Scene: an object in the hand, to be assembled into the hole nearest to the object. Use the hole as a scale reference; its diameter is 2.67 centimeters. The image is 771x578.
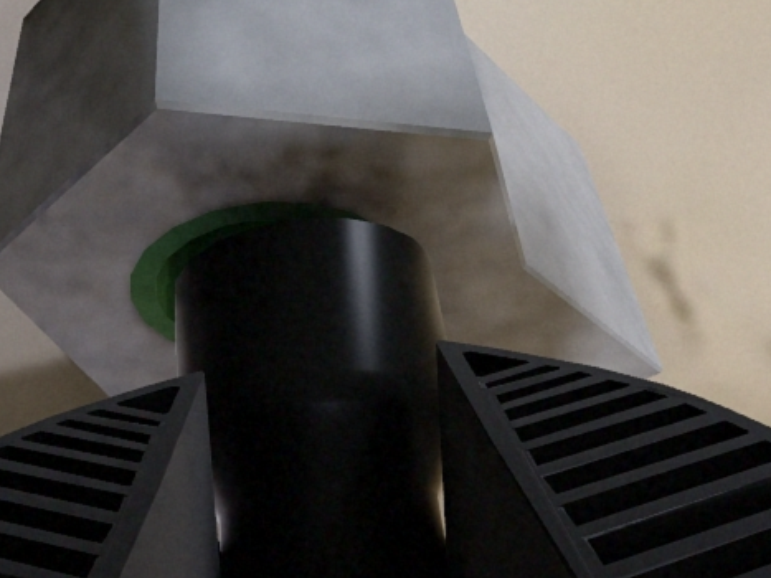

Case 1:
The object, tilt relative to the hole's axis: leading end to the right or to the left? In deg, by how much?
Left, 1°
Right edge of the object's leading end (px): (432, 274)
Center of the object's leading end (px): (304, 286)
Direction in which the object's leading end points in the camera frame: [-0.08, -0.78, 0.62]
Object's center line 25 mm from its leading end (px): (333, 549)
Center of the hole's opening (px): (271, 288)
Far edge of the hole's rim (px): (276, 347)
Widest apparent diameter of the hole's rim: 229 px
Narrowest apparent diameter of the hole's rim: 127 px
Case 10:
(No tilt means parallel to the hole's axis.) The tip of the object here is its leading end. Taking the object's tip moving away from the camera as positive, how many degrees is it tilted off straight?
-5°
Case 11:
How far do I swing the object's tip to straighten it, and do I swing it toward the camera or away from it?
5°, away from the camera
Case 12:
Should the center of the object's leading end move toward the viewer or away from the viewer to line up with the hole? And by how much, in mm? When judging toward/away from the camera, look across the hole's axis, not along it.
Away, 12 mm
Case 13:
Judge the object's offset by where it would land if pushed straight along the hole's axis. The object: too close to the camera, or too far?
Too close
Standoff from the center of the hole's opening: 8 mm
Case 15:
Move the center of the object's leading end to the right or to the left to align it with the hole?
Left
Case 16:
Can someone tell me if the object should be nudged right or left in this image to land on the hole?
It should be nudged left.
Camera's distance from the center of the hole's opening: 11.3 cm
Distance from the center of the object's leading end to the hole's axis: 13 mm
